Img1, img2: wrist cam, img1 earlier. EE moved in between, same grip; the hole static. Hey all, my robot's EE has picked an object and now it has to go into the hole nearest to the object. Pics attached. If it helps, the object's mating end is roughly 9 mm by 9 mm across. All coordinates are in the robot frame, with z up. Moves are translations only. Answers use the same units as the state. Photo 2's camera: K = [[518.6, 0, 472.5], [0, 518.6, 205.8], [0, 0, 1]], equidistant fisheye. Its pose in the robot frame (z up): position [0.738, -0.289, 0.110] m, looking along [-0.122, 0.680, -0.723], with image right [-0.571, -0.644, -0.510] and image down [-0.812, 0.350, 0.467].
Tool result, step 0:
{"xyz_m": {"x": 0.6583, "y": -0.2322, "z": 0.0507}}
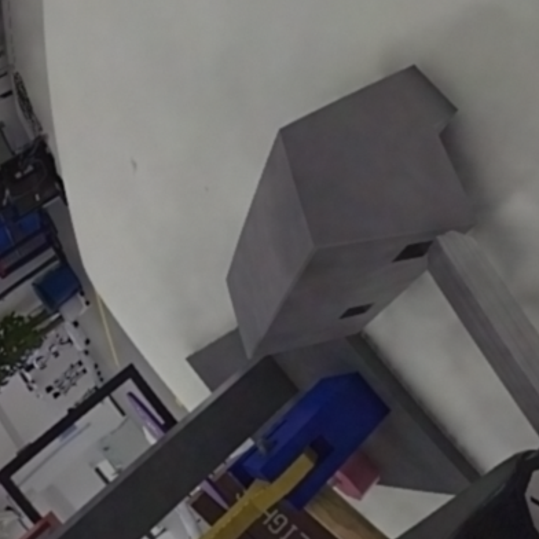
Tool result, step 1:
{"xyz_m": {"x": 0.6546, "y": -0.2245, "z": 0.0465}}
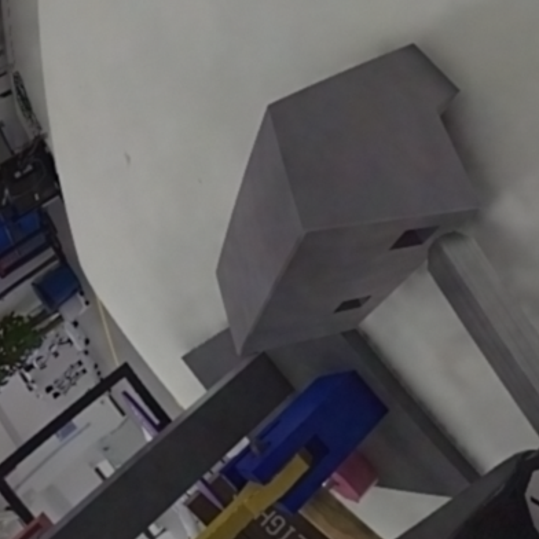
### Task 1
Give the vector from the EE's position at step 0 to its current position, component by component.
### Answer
{"x": -0.0037, "y": 0.0077, "z": -0.0042}

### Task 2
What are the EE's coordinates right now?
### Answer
{"x": 0.6546, "y": -0.2245, "z": 0.0465}

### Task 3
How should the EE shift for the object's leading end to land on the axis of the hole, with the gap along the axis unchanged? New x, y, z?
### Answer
{"x": 0.6554, "y": -0.2204, "z": 0.0497}
